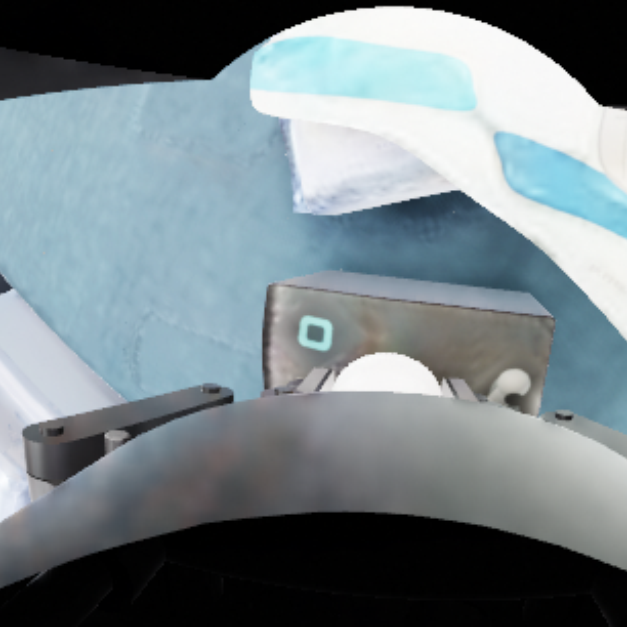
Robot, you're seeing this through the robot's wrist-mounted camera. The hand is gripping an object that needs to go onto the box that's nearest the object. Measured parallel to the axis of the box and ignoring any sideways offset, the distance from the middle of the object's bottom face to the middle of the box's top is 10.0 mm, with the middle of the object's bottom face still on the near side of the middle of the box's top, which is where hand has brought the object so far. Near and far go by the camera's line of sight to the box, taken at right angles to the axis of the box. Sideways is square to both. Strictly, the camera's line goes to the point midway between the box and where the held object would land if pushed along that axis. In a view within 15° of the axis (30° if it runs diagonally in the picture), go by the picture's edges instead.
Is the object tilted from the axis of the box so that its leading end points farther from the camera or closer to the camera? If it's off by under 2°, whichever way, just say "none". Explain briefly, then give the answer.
Leading end at (386, 403)
10 mm back along its center line: (385, 417)
If it were straight, that would be at (380, 412)
The difference has a component of 2.9 px farther from the camera
At about 2.73 px/mm, that's 2.9 / 2.73 = 1.1 mm
Its rear end leans asin(1.1 / 10) = 6° that way, so its leading end points closer to the camera
Answer: closer
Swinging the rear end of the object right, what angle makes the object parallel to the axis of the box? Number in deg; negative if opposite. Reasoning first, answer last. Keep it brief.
Leading end at (386, 403)
10 mm back along its center line: (385, 417)
If it were straight, that would be at (380, 412)
The difference has a component of 6.3 px right
At about 3.0 px/mm, that's 6.3 / 3.0 = 2.1 mm
Its rear end leans asin(2.1 / 10) = 12° that way, so its leading end points left
Answer: -12
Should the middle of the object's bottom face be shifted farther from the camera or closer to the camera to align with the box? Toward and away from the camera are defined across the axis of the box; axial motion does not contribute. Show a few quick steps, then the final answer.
Leading end at (386, 403), box at (389, 429)
Gap along the axis ≈ 10.0 mm
Pushed straight on, it lands at (391, 394)
Its miss has a component of 32.1 px closer to the camera
Scale that way ≈ 2.44 px/mm
Offset = 32.1 / 2.44 = 13.2 mm
Answer: farther
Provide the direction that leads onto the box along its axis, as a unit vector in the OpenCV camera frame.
[0.22, -0.06, 0.97]
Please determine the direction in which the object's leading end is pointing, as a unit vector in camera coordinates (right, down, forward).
[0.07, -0.24, 0.97]
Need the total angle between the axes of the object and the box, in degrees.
14
